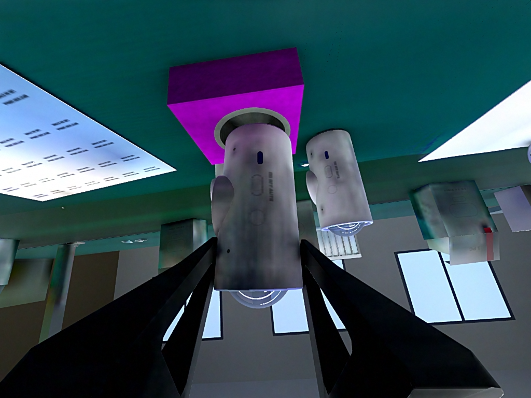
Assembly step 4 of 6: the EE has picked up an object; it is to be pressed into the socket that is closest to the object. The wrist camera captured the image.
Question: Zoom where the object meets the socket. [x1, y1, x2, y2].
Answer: [90, 108, 380, 398]
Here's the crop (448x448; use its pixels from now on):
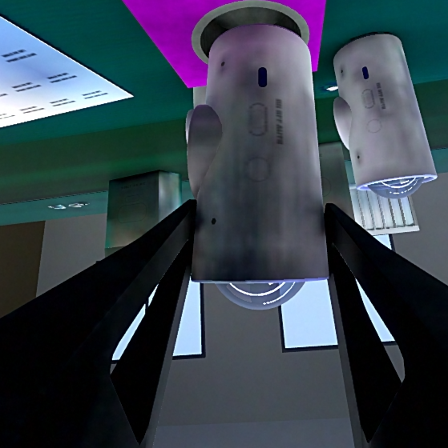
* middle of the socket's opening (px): (251, 43)
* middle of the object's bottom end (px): (260, 59)
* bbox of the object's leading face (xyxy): [209, 21, 309, 86]
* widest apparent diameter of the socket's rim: 101 px
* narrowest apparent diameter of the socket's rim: 63 px
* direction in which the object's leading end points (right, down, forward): [-0.02, -0.92, 0.39]
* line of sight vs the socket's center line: 54°
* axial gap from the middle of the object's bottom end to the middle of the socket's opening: 8.8 mm
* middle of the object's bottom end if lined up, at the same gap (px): (252, 59)
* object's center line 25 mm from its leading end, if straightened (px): (265, 106)
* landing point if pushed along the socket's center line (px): (258, 43)
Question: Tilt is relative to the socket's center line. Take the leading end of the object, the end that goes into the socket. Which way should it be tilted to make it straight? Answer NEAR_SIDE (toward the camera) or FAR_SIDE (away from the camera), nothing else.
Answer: NEAR_SIDE
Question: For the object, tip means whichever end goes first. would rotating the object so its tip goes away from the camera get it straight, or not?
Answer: no
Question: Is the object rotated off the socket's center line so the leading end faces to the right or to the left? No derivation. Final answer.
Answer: right
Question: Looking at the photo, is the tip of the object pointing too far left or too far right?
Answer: It's pointing too far right.
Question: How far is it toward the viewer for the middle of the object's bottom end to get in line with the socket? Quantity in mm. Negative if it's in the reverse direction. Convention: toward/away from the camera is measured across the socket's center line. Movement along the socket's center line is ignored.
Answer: 0.2
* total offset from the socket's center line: 3.4 mm
